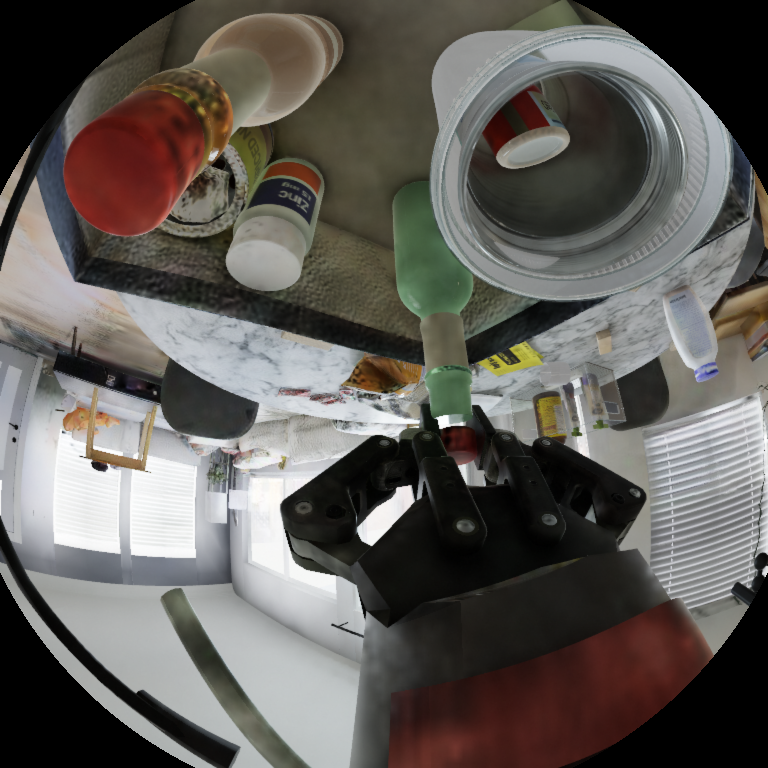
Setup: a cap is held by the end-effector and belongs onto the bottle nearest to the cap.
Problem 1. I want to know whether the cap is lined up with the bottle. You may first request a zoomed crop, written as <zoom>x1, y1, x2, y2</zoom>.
<zoom>390, 390, 490, 490</zoom>
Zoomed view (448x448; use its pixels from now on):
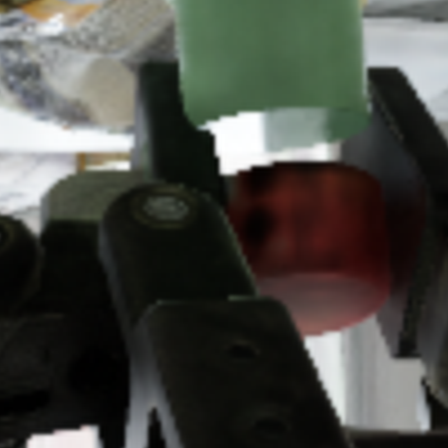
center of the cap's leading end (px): [283, 205]
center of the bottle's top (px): [278, 132]
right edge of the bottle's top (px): [372, 123]
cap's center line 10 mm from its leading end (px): [290, 282]
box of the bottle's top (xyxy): [185, 108, 371, 153]
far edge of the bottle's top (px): [280, 152]
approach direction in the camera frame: [-0.02, -0.94, 0.35]
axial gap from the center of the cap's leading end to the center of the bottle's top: 7.4 mm
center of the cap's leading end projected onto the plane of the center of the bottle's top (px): [279, 144]

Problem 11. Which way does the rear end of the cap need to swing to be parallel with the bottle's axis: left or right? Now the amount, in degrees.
1 degree left

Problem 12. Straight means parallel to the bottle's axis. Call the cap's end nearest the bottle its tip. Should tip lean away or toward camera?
toward

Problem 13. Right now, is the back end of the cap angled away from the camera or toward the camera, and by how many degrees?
Toward the camera, 16 degrees

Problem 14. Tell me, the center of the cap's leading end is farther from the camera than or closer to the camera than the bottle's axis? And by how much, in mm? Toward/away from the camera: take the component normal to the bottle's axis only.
Unclear from this view: somewhere between 1.0 mm closer and 10.0 mm farther. A closer look or another angle would help.
